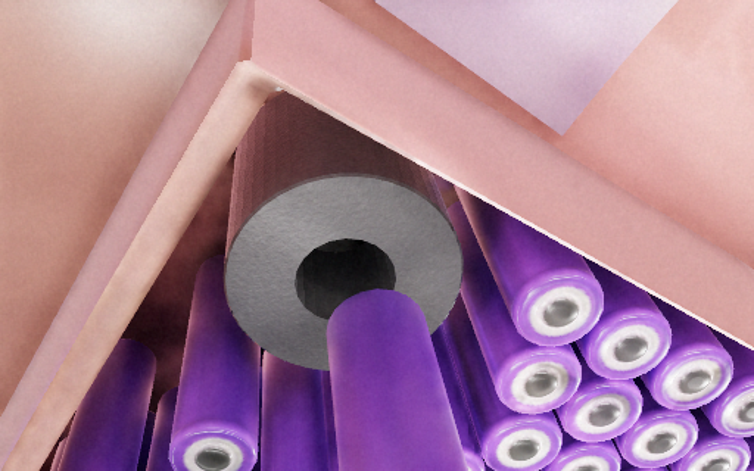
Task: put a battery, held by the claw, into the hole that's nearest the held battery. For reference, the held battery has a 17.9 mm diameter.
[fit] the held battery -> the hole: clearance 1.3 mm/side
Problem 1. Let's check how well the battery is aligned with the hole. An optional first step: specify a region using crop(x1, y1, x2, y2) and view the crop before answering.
crop(160, 91, 540, 471)
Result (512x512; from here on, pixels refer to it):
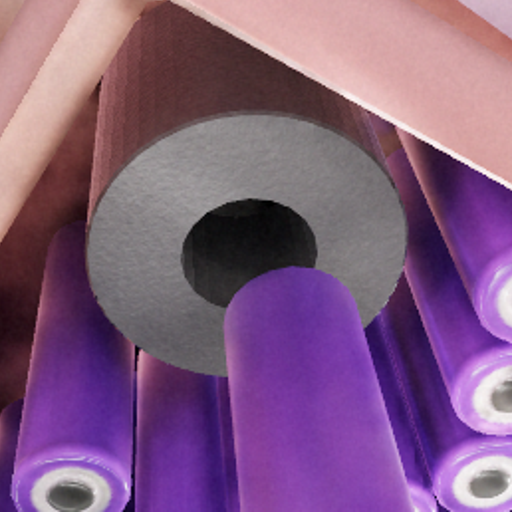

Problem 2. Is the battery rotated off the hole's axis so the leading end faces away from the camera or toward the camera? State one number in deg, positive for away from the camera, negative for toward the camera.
1

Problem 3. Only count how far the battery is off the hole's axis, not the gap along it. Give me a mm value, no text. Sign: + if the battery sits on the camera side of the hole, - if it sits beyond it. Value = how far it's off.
2

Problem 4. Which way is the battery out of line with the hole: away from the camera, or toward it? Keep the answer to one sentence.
It is out of line toward the camera.

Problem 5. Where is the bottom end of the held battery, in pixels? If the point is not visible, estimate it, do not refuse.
(290, 317)

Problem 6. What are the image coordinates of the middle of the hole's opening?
(249, 256)

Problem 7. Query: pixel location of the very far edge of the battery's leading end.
(297, 368)

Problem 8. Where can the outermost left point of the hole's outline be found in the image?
(181, 268)

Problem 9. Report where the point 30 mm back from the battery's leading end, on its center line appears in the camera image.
(322, 486)

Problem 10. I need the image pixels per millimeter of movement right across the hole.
6.6

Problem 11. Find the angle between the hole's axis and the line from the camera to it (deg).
36°

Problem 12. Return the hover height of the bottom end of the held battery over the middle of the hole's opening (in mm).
18 mm
